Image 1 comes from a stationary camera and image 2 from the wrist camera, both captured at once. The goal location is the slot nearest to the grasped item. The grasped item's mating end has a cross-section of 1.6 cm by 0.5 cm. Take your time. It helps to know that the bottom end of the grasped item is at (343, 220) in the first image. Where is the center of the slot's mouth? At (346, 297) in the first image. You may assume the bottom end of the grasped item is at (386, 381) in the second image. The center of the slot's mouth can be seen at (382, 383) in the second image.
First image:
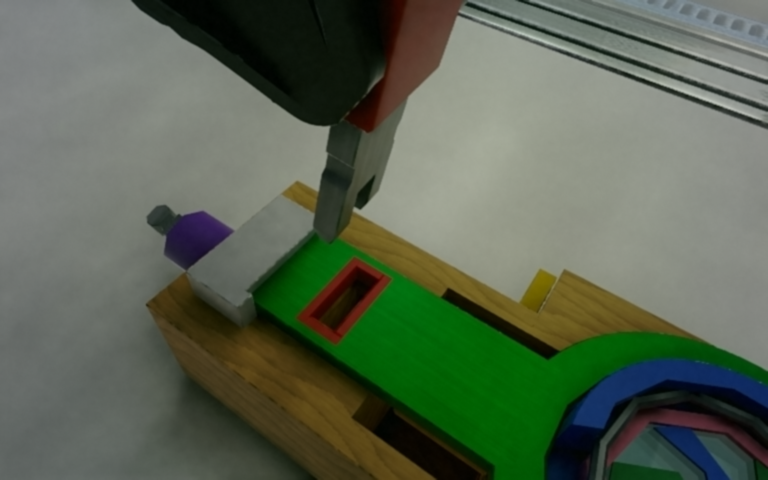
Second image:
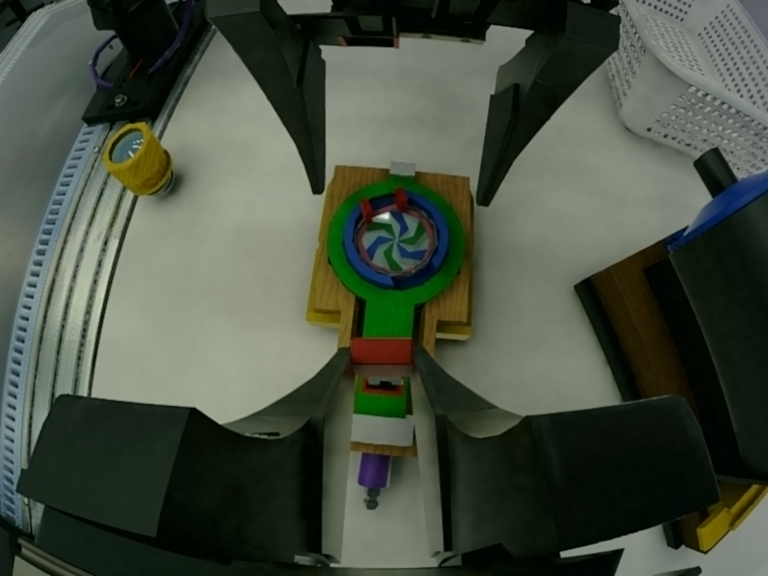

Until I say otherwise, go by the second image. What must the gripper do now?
Swing the grasped item's top 9° toward the bottom of the picture, pivoting on its lower end. Twist it 5° clockwise, as seen from its top. Shift the grasped item 1.6 mm to the left. Then slide it straight in.
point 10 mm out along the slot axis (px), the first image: (346, 273)
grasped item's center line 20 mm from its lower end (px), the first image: (363, 143)
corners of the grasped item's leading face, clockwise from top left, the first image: (355, 194), (369, 203), (330, 248), (315, 238)
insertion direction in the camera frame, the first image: [-0.06, 0.64, 0.76]
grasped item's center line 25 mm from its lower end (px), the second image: (384, 368)
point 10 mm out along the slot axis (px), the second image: (382, 383)
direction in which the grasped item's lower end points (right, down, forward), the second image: [0.03, 0.43, 0.90]
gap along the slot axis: 29.2 mm
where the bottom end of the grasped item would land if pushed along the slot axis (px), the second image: (385, 383)
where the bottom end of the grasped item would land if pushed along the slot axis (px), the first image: (343, 303)

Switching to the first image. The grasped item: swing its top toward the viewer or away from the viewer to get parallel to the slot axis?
away

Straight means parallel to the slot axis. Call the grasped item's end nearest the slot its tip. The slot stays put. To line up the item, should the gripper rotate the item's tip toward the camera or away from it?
Rotate the tip 3° toward the camera.

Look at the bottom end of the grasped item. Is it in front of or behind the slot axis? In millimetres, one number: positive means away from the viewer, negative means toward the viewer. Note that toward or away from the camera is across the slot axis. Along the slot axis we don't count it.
-1.5

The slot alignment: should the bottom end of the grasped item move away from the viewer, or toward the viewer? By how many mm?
away, 1.5 mm
